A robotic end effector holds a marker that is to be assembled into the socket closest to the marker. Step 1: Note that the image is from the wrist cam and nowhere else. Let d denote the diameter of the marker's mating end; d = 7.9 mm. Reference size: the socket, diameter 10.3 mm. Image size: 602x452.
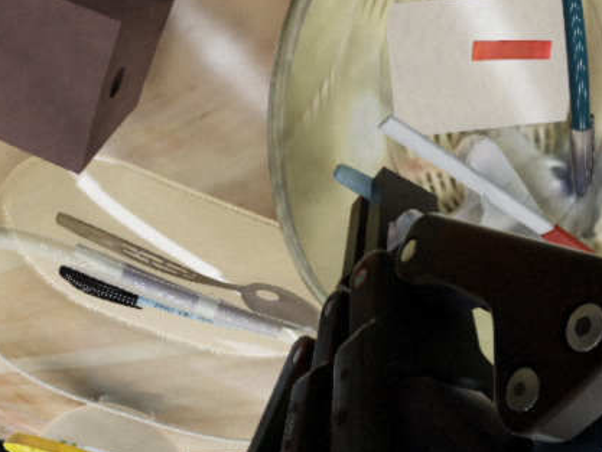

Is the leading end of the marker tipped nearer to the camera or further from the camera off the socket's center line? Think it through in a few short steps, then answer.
Leading end at [335, 169]
10 mm back along its center line: [362, 184]
If it were straight, that would be at [363, 181]
The difference has a component of 1.2 px nearer to the camera
At about 1.08 px/mm, that's 1.2 / 1.08 = 1.1 mm
Its rear end leans asin(1.1 / 10) = 6° that way, so its leading end points further from the camera
Answer: further

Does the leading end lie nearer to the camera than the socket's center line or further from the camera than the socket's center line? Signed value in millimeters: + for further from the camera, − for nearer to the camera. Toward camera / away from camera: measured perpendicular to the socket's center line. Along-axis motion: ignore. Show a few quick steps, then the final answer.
Leading end at [335, 169], socket at [117, 82]
Gap along the axis ≈ 72.8 mm
Pushed straight in, it lands at [115, 81]
Its miss has a component of 2.2 px nearer to the camera
Scale that way ≈ 0.74 px/mm
Offset = 2.2 / 0.74 = 3.0 mm
Answer: -3.0

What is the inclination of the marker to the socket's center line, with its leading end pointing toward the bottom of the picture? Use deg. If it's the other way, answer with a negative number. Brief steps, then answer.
Leading end at [335, 169]
10 mm back along its center line: [362, 184]
If it were straight, that would be at [363, 181]
The difference has a component of 3.7 px toward the bottom of the picture
At about 3.14 px/mm, that's 3.7 / 3.14 = 1.2 mm
Its rear end leans asin(1.2 / 10) = 7° that way, so its leading end points toward the top of the picture
Answer: -7

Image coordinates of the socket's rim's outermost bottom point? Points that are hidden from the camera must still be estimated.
[111, 98]

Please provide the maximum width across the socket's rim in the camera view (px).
34 px

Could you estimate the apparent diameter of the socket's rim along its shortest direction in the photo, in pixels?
7 px

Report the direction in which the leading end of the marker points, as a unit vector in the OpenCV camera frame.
[-0.86, -0.47, -0.20]

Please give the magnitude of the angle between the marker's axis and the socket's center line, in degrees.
9 degrees
